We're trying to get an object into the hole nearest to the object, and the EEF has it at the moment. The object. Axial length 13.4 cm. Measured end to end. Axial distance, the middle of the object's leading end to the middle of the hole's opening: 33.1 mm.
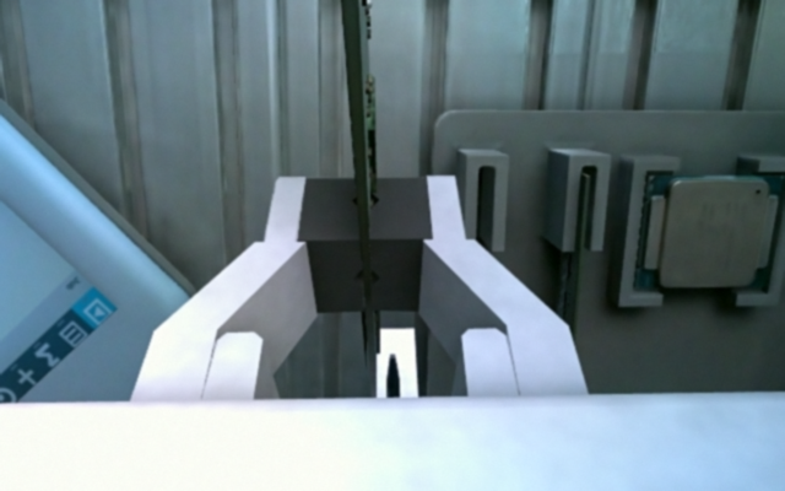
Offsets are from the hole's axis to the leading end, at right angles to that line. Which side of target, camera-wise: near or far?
Near.

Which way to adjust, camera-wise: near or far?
Far.

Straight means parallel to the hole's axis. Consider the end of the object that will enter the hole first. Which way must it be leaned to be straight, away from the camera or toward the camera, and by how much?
Toward the camera, 10.8°

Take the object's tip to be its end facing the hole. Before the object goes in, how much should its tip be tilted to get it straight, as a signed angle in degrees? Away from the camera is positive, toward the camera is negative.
-10.8°
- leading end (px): (374, 349)
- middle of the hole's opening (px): (393, 399)
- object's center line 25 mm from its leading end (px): (372, 310)
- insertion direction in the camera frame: [-0.01, 0.69, 0.72]
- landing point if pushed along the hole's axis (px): (375, 405)
